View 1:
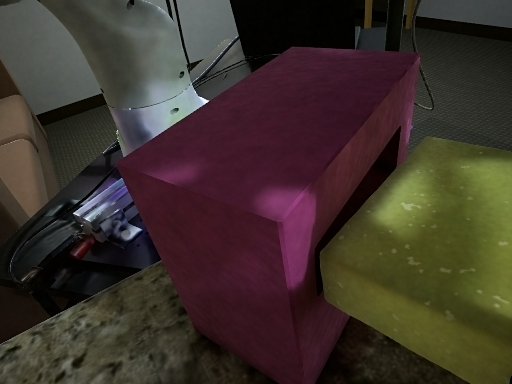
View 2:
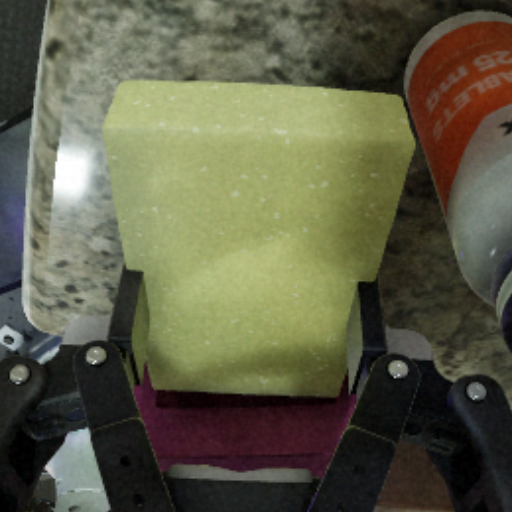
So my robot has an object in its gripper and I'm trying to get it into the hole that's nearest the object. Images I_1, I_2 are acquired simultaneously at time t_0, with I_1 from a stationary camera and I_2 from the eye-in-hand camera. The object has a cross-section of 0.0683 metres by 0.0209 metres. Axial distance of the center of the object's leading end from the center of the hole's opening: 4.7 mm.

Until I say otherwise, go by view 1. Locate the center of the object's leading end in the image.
(378, 208)
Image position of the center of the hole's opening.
(364, 200)
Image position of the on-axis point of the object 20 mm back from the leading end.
(443, 230)
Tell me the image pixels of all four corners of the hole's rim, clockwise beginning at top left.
(401, 123), (396, 170), (317, 299), (313, 249)
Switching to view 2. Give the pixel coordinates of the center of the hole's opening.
(247, 382)
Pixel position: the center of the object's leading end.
(246, 371)
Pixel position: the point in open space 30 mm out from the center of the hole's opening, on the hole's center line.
(238, 333)
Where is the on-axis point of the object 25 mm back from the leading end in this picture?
(247, 333)
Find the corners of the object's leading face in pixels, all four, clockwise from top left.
(158, 344), (335, 352), (338, 399), (151, 391)
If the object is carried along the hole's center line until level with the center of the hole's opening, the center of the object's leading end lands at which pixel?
(247, 378)
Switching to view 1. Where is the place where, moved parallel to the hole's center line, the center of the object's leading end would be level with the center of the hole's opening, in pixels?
(364, 204)
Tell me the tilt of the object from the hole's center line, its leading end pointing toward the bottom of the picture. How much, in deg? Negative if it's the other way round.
-2.7
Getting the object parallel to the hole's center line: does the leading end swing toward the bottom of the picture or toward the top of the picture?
Down
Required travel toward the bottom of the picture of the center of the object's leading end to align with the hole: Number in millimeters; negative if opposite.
-1.3
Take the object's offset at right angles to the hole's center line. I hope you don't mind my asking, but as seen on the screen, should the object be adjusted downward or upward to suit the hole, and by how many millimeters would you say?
Upward, 1.3 mm
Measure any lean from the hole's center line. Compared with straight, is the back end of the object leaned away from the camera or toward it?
Toward the camera
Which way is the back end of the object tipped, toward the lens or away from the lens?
Toward the lens
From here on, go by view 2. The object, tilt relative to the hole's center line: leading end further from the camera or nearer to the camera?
Further
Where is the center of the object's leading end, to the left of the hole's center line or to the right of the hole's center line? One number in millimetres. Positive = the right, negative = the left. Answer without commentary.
+0.3
